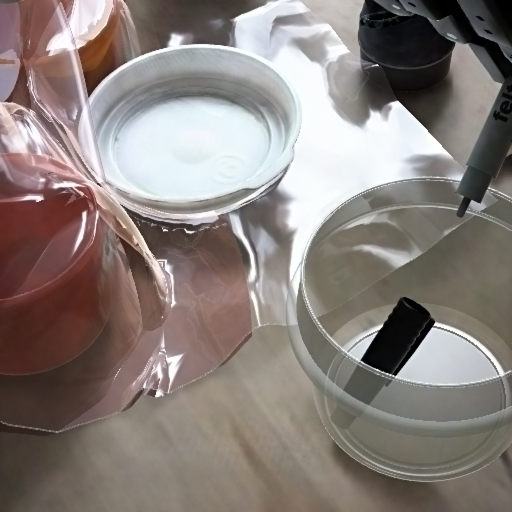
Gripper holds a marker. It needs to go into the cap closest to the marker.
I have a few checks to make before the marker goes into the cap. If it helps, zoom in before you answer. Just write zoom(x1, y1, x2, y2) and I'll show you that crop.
zoom(222, 50, 512, 340)
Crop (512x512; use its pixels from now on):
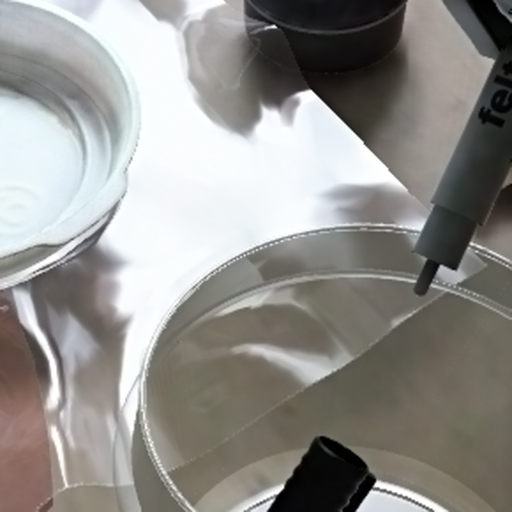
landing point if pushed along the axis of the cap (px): x=320, y=443
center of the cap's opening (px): x=343, y=452
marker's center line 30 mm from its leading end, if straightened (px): x=506, y=160
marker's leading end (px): x=417, y=295

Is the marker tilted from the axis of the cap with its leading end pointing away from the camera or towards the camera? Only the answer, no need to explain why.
towards

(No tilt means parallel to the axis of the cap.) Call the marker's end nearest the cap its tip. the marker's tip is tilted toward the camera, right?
yes
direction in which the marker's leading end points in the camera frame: [-0.41, 0.90, 0.11]

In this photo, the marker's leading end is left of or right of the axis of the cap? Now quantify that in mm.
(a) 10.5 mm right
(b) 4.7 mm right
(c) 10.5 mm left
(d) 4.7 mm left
d
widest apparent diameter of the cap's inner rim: 56 px
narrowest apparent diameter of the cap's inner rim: 12 px

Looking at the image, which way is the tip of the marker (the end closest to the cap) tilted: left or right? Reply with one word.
right

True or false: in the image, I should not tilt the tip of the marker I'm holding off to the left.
False
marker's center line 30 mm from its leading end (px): x=486, y=150

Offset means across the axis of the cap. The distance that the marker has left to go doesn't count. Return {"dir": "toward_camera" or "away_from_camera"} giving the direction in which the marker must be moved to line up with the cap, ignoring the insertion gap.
{"dir": "away_from_camera"}

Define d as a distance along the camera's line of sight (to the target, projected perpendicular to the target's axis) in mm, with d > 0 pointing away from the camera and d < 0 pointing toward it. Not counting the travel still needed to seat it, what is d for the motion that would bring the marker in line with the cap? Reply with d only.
4.8
